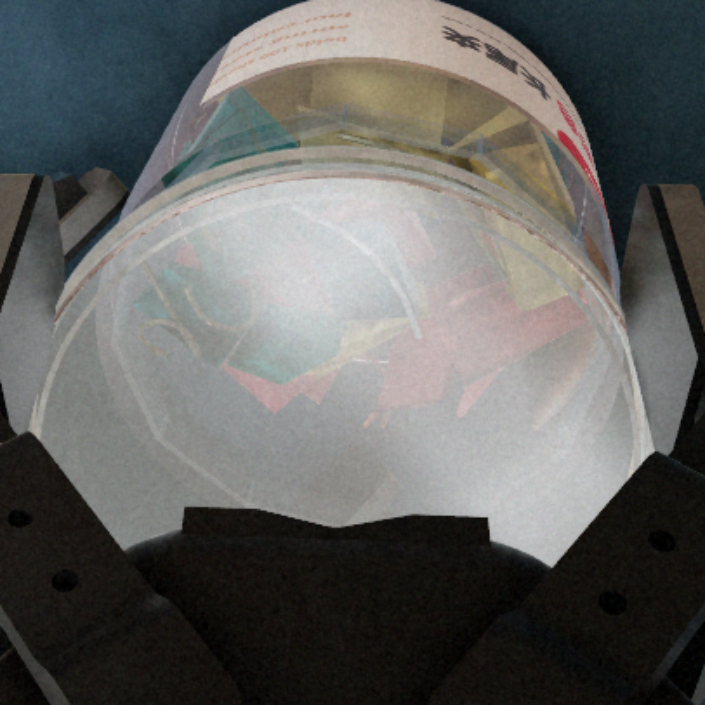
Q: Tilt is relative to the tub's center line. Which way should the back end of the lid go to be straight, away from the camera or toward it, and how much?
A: Away from the camera, 10 degrees.
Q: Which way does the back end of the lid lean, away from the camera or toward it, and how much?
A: Toward the camera, 10 degrees.
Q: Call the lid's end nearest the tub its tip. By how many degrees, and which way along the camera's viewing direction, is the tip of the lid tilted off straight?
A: 10° away from the camera
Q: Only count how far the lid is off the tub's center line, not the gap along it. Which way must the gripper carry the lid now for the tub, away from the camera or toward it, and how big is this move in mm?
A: Away from the camera, 3.6 mm.
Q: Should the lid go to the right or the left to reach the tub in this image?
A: The right
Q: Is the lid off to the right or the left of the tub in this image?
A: The left
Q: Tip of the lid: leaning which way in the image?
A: Left
